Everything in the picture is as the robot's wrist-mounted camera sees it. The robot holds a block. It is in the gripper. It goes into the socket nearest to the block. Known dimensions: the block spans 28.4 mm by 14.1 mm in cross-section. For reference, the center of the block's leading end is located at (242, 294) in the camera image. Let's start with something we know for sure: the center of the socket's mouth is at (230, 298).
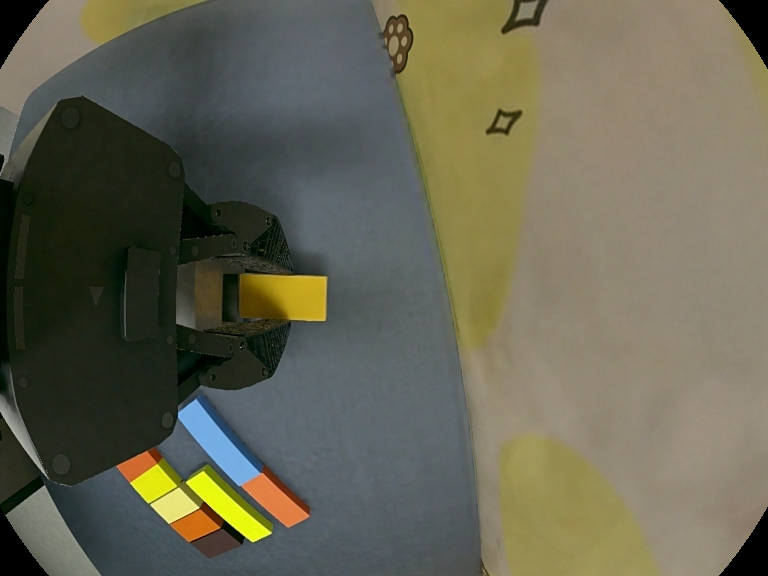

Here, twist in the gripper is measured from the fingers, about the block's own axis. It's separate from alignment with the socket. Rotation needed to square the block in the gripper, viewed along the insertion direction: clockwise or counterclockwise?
Clockwise
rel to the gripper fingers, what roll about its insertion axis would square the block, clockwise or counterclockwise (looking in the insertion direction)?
clockwise
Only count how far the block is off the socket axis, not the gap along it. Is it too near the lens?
No
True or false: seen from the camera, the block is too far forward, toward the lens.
False
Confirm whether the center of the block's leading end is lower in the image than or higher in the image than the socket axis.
Higher
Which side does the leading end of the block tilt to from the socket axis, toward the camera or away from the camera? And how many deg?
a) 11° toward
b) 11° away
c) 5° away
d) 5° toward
a
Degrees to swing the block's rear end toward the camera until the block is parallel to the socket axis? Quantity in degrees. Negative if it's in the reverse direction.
+11
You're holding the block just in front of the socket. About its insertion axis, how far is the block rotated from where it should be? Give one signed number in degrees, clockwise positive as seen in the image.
-5°
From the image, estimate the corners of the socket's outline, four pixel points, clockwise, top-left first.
(223, 272), (238, 274), (236, 322), (222, 325)
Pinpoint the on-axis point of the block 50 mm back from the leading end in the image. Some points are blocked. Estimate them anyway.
(315, 297)
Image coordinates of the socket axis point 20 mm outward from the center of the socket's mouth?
(256, 300)
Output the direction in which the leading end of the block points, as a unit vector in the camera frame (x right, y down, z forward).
[-0.99, -0.04, -0.14]
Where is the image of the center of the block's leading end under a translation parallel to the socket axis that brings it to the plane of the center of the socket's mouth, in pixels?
(234, 294)
